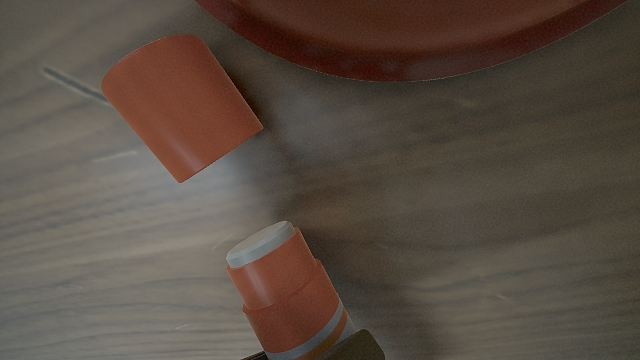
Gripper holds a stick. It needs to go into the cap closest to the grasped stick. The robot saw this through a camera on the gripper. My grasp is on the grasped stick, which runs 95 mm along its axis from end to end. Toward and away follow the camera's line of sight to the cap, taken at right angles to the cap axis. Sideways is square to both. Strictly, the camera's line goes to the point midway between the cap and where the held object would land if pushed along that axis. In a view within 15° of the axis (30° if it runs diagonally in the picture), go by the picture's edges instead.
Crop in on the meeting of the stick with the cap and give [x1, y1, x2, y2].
[40, 0, 400, 360]
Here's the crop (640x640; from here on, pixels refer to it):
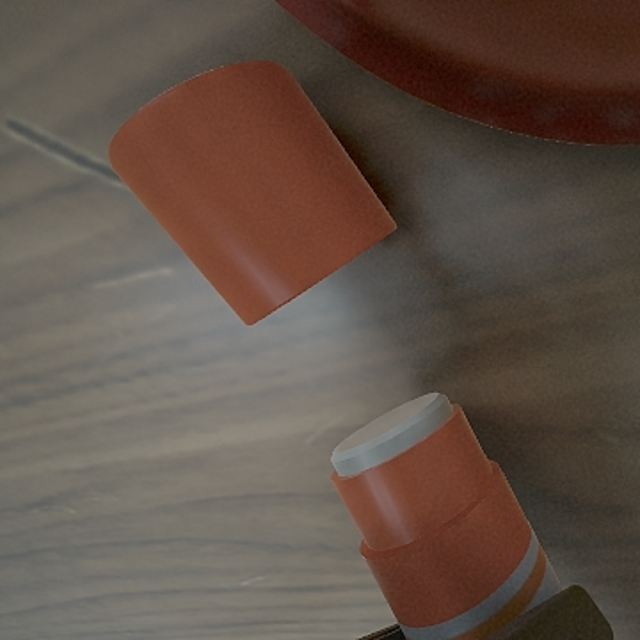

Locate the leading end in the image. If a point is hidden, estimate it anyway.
x=387, y=420

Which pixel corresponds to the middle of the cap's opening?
x=326, y=274

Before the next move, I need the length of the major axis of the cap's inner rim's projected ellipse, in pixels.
163 px

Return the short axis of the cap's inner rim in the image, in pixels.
3 px

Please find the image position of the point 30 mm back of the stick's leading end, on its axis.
x=469, y=575

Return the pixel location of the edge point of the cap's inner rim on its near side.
x=330, y=274

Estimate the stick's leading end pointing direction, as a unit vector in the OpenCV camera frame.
[-0.45, -0.89, -0.06]

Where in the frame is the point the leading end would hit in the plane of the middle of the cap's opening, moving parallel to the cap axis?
x=289, y=299

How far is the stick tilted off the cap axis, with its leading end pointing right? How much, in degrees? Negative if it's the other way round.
10

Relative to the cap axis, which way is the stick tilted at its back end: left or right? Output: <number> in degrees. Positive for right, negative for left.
-10

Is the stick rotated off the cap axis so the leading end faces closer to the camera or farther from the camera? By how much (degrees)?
Farther, 11°

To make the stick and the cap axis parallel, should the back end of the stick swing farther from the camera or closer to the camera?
Farther
